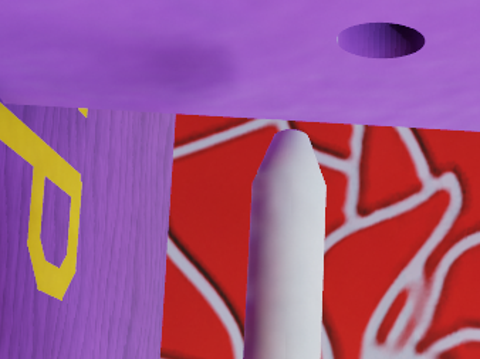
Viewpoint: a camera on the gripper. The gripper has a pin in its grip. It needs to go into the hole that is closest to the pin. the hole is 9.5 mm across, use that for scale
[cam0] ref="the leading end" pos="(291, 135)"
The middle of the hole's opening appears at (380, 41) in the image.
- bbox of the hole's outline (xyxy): [336, 22, 425, 58]
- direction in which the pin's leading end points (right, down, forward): [0.04, -0.97, 0.24]
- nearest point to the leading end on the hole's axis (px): (377, 127)
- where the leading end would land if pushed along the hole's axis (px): (295, 51)
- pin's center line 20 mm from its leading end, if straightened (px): (282, 315)
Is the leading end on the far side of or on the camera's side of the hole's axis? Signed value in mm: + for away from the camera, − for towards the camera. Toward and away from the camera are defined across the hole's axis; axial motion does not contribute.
+3.8
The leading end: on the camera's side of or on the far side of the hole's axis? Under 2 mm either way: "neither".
far side
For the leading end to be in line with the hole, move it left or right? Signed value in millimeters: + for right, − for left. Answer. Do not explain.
+9.2
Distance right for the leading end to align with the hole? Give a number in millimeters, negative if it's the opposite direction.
+9.2
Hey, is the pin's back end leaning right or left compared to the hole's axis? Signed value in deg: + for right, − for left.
+1
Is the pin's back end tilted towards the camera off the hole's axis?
yes
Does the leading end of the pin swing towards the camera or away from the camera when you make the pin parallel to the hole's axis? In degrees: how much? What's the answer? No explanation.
towards, 7°
